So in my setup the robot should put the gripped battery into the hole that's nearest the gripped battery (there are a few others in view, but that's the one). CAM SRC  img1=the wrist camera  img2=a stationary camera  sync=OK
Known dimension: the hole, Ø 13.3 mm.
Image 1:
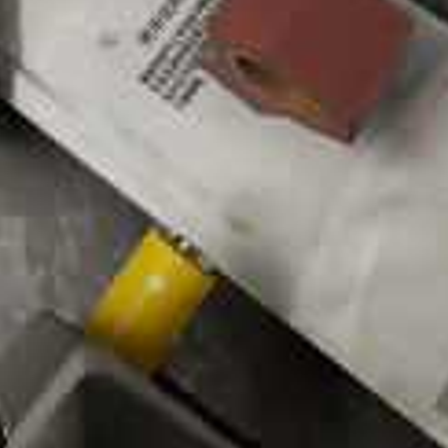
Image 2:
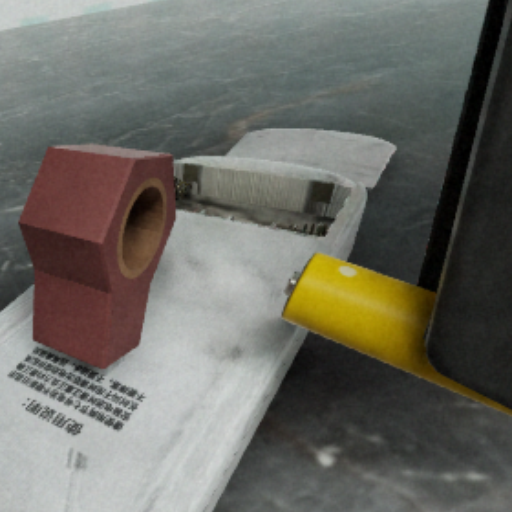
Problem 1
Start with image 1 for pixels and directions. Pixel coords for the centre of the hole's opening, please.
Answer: (277, 88)
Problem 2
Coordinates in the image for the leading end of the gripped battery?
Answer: (191, 241)
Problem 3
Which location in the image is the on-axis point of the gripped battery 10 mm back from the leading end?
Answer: (143, 310)
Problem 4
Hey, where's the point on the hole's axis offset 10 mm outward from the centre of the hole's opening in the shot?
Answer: (232, 152)
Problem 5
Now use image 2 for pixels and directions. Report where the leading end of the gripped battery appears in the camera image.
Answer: (289, 282)
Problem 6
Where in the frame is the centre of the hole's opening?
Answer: (143, 229)
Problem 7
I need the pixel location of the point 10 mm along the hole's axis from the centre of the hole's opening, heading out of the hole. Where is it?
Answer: (206, 243)
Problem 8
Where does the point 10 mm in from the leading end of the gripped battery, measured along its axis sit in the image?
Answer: (368, 312)
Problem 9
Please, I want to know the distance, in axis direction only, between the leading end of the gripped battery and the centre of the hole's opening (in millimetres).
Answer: 21 mm
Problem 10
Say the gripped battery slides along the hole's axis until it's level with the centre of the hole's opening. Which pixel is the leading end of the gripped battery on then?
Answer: (149, 247)
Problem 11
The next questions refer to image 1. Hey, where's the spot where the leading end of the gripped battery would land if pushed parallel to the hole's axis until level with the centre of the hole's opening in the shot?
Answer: (286, 103)
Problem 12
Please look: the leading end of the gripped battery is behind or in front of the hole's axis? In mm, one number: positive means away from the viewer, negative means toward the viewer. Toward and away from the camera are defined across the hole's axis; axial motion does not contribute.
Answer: 4
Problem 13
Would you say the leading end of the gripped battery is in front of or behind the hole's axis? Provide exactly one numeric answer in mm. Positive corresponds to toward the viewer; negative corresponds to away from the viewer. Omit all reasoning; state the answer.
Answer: -4
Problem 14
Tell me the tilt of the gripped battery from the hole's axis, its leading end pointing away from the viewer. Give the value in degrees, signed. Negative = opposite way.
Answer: -8.7
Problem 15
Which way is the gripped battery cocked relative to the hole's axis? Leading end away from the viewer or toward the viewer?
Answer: toward
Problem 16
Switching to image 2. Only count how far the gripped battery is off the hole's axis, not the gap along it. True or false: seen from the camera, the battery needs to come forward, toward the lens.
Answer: True
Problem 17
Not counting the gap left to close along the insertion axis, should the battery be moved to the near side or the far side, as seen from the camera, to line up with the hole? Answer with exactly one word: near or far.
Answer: near
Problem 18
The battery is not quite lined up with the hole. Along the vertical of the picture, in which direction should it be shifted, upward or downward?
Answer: Upward
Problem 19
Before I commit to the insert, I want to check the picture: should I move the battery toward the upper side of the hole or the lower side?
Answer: Move it toward the upper side in the picture.
